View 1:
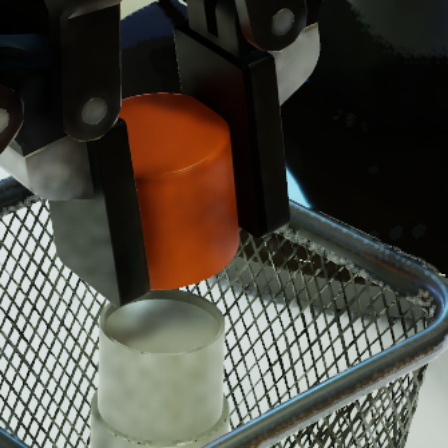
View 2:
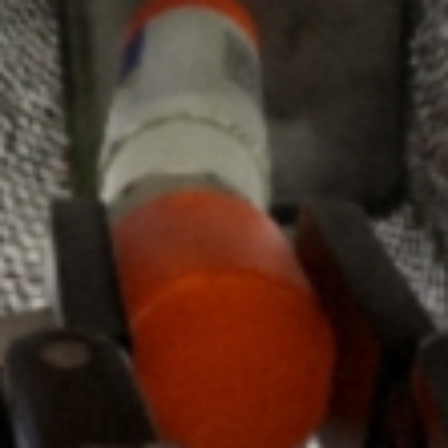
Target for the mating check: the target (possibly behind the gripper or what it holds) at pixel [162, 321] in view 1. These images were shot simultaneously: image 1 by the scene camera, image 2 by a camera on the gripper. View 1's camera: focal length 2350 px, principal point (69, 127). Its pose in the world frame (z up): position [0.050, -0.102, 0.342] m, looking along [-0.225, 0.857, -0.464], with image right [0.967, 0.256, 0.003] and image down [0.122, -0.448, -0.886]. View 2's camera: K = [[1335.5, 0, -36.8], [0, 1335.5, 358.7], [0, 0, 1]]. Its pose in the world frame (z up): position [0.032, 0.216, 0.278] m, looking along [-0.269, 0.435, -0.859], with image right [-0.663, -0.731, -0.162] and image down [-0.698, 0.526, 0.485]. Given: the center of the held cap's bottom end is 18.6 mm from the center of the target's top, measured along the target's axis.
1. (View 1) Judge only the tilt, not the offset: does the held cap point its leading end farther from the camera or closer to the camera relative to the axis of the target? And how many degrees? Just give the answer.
Farther, 7°
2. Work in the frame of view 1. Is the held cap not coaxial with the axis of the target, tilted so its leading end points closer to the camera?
No
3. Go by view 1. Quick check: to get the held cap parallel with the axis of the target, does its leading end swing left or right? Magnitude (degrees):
Left, 6°
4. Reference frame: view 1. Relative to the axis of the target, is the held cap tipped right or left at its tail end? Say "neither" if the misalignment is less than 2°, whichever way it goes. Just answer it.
Left
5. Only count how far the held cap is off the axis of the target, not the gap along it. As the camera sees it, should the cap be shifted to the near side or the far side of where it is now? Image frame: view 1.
the far side
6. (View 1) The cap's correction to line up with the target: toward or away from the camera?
Away
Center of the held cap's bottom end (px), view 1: (165, 244)
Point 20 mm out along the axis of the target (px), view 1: (164, 229)
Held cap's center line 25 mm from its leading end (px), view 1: (153, 133)
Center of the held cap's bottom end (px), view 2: (188, 290)
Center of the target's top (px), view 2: (178, 247)
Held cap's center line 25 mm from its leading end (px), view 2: (220, 381)
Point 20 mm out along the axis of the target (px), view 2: (175, 311)
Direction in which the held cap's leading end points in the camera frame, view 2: [0.01, -0.46, 0.89]
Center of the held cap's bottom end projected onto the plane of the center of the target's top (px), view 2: (191, 232)
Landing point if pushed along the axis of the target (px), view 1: (163, 329)
